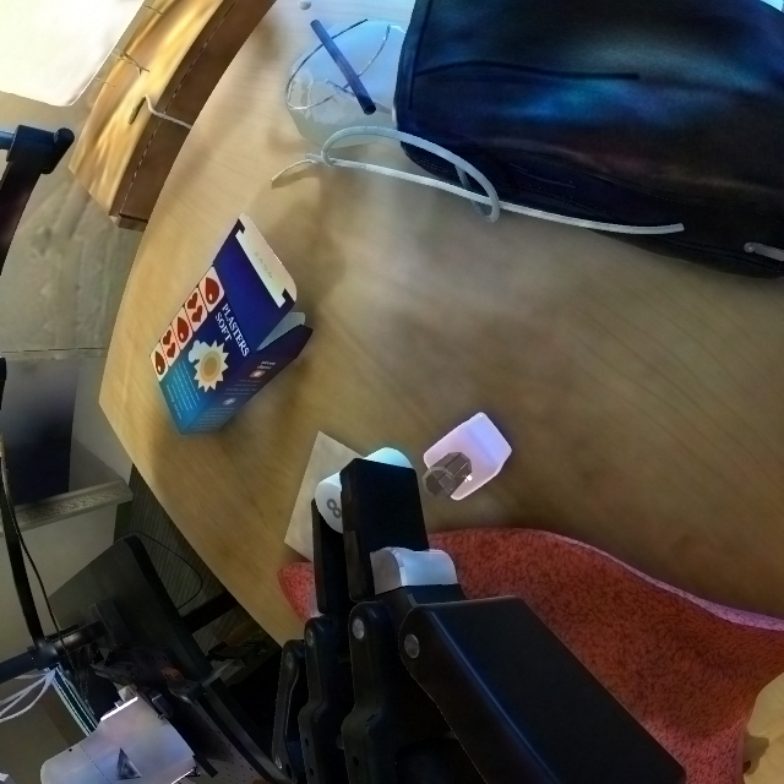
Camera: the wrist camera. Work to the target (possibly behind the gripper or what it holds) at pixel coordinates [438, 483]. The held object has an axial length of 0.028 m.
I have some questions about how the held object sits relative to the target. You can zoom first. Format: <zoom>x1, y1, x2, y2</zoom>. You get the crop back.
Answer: <zoom>340, 330, 550, 540</zoom>
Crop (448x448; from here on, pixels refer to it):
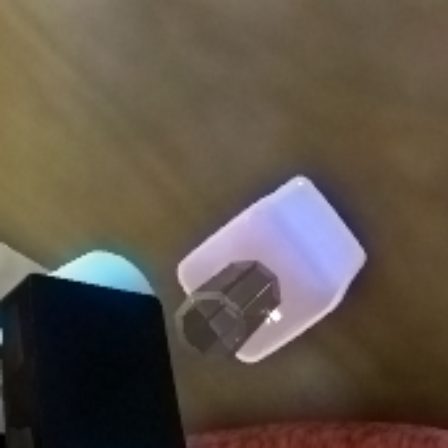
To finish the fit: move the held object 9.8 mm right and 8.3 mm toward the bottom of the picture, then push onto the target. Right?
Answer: No. Swing the held object's back end 13° right and 9° toward the top of the picture, pivoting on its leading end. Then make that move, and push it straight on.
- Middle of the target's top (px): (210, 327)
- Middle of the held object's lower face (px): (113, 304)
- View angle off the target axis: 26°
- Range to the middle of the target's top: 14.6 cm
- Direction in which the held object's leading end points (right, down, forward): [0.61, -0.23, 0.76]
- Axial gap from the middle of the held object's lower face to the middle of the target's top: 18.5 mm
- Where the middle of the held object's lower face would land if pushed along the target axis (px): (158, 275)
